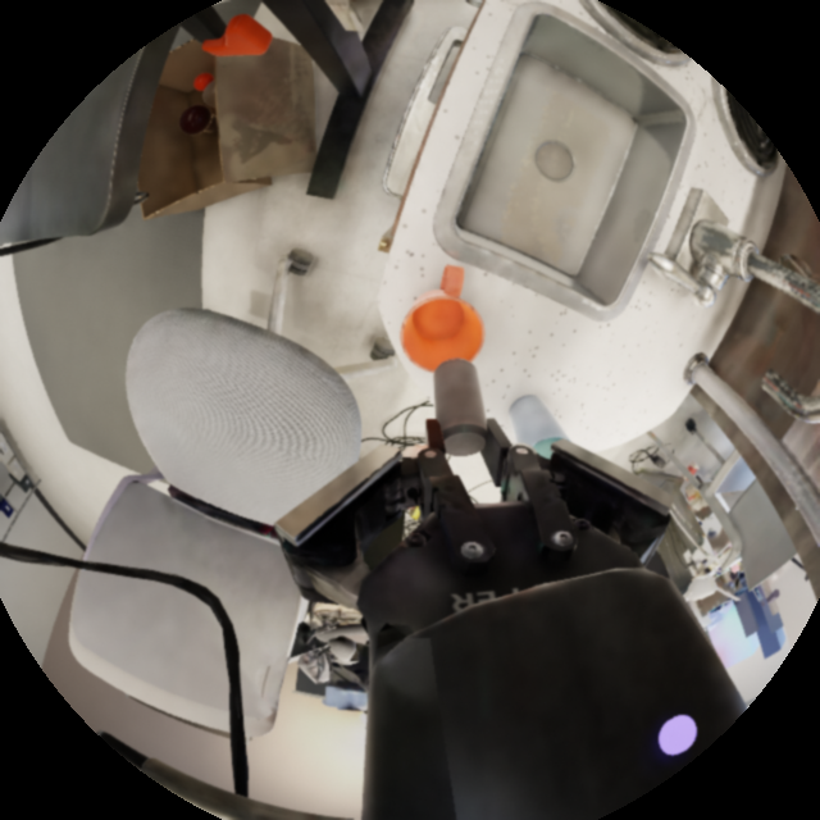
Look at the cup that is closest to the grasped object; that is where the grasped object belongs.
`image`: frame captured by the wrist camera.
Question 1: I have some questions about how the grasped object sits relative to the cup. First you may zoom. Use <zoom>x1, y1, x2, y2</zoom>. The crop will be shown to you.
<zoom>320, 240, 570, 490</zoom>
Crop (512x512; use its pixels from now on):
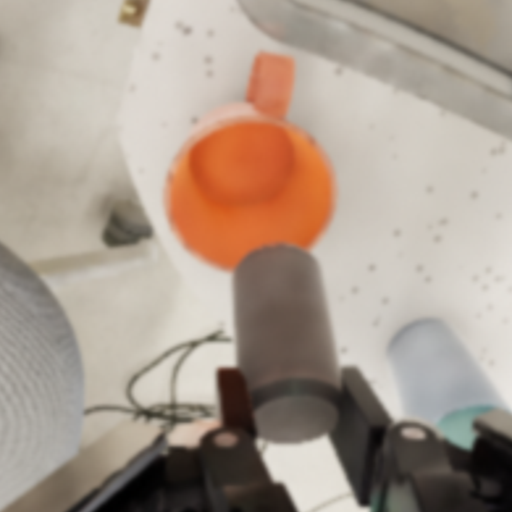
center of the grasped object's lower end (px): (276, 270)
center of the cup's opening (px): (251, 199)
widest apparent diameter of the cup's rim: 161 px
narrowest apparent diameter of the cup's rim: 145 px
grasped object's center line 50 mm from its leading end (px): (292, 408)
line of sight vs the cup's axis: 25 degrees
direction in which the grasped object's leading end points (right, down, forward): [0.01, -0.78, 0.62]
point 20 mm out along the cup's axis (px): (258, 226)
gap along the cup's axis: 26 mm
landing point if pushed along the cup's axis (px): (266, 232)
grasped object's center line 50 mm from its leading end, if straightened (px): (301, 376)
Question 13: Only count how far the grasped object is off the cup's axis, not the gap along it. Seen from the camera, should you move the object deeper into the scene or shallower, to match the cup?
Shallower
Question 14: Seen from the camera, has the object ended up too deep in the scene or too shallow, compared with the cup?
Too deep
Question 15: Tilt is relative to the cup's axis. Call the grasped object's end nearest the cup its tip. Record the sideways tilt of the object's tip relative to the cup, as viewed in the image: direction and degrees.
Right, 5°
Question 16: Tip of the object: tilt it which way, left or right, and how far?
5° to the left
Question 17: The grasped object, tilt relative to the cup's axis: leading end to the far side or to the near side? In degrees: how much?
near side, 13 degrees
